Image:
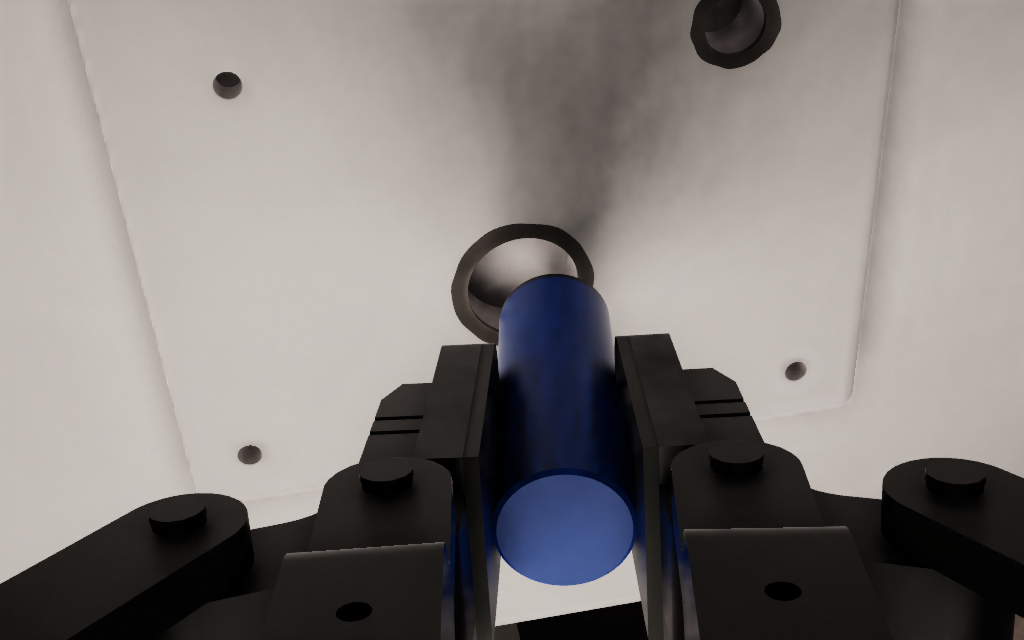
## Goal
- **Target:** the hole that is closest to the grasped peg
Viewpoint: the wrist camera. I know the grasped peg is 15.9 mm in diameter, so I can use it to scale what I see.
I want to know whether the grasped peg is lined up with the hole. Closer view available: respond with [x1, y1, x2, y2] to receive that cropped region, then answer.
[360, 80, 920, 640]
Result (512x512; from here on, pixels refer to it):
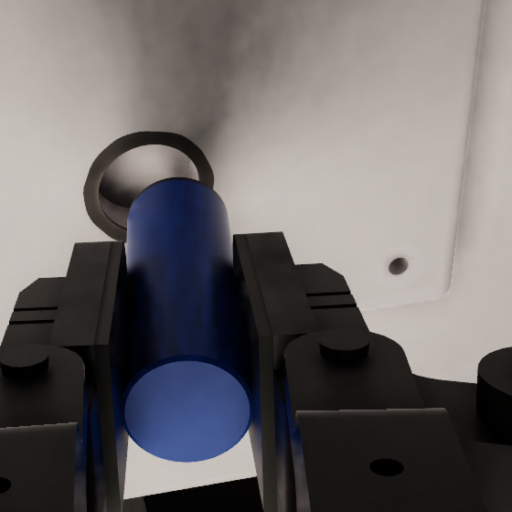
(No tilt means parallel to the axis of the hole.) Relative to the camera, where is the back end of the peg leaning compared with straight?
Toward the camera
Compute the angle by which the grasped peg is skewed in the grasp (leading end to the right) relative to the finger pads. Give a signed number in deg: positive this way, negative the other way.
0
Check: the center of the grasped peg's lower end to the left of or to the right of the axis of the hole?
Right
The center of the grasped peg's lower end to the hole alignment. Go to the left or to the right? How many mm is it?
Left, 2.5 mm
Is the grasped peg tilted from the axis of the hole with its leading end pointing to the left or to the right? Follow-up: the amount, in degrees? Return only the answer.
Right, 8 degrees
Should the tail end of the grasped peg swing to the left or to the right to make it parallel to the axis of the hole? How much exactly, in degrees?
Right, 8 degrees
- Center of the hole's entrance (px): (149, 189)
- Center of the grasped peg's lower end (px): (177, 221)
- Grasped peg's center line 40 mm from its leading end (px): (184, 368)
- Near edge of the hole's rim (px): (133, 147)
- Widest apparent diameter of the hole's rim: 103 px
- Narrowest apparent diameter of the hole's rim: 87 px
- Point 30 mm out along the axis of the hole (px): (187, 296)
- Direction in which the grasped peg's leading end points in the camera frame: [0.01, -0.46, 0.89]
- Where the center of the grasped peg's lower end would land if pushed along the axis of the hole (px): (164, 186)
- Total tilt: 12 degrees
